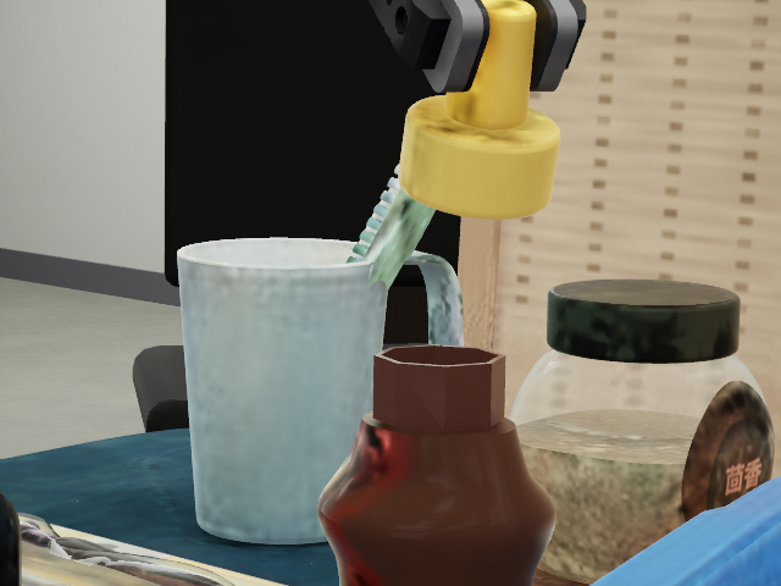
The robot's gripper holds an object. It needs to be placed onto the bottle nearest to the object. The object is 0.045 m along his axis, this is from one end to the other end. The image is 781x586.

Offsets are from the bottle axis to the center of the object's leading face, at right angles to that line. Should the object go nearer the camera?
Yes
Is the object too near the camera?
No
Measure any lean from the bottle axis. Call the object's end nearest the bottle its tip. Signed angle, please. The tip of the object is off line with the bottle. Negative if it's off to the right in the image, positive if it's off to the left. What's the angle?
7°
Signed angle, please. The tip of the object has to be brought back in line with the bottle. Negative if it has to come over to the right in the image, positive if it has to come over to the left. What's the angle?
-7°
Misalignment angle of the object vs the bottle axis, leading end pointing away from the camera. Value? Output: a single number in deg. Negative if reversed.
14
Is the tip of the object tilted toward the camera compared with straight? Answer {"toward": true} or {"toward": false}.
{"toward": false}
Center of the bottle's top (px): (439, 354)
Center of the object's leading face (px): (473, 193)
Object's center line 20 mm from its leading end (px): (485, 111)
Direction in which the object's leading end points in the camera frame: [-0.12, 0.92, 0.38]
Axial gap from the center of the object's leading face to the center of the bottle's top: 35.9 mm
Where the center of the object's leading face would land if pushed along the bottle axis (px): (470, 347)
